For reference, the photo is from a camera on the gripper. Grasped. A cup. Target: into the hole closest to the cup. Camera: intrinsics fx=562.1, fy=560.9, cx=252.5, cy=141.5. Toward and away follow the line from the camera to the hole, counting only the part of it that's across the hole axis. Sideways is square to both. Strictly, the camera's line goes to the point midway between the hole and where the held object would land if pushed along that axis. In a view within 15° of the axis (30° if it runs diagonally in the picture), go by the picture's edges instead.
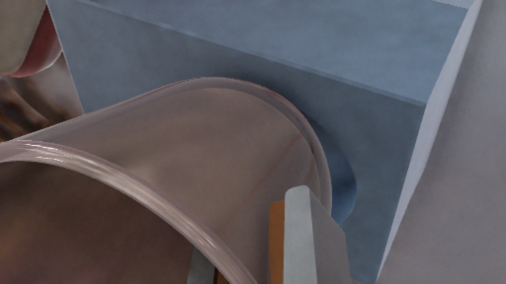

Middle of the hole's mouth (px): [262, 164]
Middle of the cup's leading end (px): [250, 150]
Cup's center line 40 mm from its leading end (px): [167, 248]
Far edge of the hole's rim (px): [233, 205]
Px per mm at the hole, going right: 3.6
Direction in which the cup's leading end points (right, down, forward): [0.41, -0.48, 0.77]
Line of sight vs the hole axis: 54°
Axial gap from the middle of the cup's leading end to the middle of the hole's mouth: 7.2 mm
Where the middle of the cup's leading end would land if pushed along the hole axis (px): [263, 132]
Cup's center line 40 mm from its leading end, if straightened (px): [164, 275]
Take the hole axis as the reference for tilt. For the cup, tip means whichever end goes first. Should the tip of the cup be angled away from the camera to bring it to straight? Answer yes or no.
no
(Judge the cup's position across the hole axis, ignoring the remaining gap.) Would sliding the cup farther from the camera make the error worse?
No
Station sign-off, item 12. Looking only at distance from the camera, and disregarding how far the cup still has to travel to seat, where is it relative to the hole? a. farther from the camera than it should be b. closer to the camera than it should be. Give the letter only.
b
